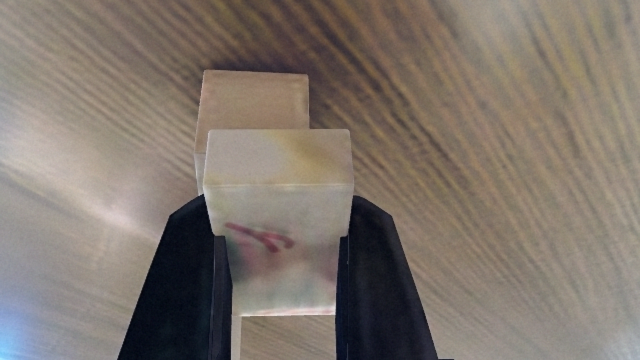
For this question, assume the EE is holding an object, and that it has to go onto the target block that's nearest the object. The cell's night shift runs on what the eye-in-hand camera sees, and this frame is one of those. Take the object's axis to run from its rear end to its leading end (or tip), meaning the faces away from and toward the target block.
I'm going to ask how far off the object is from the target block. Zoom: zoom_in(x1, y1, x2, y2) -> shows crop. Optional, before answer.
zoom_in(130, 50, 440, 360)
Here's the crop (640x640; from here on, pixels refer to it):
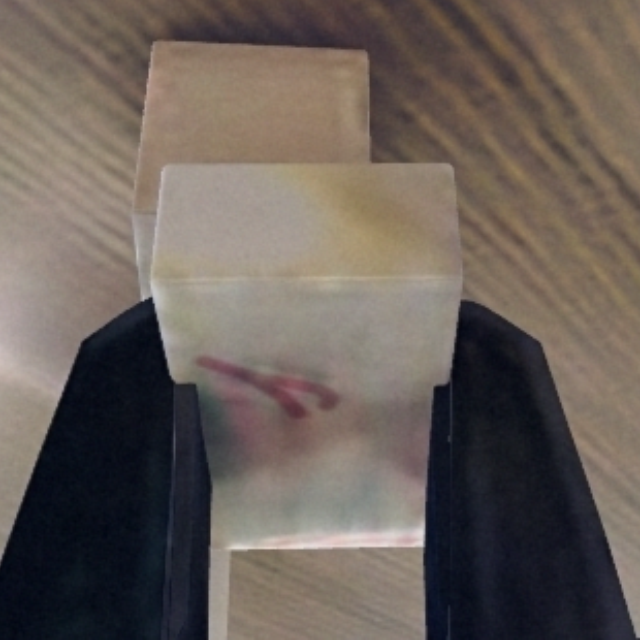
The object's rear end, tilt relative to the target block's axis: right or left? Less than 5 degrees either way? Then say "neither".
neither
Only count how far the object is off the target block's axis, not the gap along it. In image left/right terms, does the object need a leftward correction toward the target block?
Yes
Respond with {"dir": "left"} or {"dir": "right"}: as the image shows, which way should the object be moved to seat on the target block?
{"dir": "left"}
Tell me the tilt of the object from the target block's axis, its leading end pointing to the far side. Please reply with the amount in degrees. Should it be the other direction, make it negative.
+1
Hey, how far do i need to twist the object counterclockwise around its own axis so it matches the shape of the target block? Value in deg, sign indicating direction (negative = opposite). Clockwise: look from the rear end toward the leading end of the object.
-4
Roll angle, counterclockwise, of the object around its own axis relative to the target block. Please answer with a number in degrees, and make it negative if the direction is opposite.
+4
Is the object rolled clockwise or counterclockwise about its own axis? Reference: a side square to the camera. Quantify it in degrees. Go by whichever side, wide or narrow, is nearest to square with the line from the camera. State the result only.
counterclockwise, 1 degree
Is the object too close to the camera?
Yes.
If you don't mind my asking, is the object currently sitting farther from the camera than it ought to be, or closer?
closer
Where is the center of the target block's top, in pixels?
(251, 285)
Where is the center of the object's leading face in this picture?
(314, 328)
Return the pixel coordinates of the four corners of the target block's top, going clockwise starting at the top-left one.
(127, 211), (373, 220), (355, 348), (144, 343)
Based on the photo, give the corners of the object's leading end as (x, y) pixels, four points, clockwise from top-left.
(161, 160), (453, 159), (422, 446), (214, 449)
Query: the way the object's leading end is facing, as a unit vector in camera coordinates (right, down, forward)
[-0.04, -0.80, 0.60]
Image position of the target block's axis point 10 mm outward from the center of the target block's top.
(248, 353)
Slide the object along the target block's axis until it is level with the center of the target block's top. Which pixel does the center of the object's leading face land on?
(315, 260)
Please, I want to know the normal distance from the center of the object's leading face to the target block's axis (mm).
10 mm
